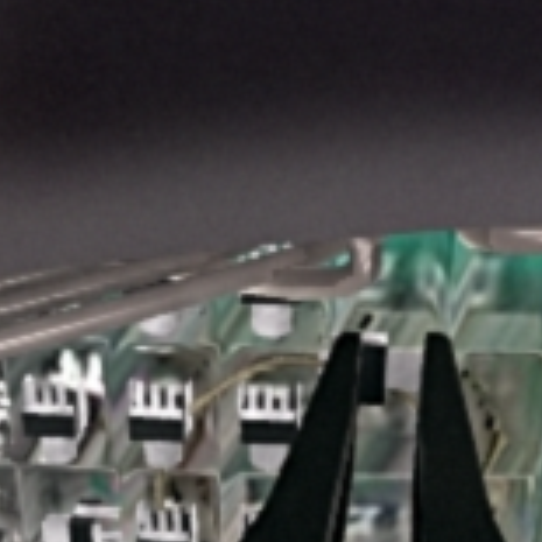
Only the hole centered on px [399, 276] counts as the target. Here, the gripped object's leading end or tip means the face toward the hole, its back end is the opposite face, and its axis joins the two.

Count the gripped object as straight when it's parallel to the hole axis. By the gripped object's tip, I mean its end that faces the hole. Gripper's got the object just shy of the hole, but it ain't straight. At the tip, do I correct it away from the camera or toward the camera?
Toward

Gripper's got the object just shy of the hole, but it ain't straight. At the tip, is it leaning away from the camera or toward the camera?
Away

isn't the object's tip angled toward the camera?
no

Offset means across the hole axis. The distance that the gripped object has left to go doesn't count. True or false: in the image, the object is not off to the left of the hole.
False

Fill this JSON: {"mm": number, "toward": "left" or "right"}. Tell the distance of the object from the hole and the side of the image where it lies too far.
{"mm": 7, "toward": "left"}

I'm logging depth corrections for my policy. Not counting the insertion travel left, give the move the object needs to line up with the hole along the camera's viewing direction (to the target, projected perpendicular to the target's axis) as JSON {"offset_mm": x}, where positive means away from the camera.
{"offset_mm": -12}
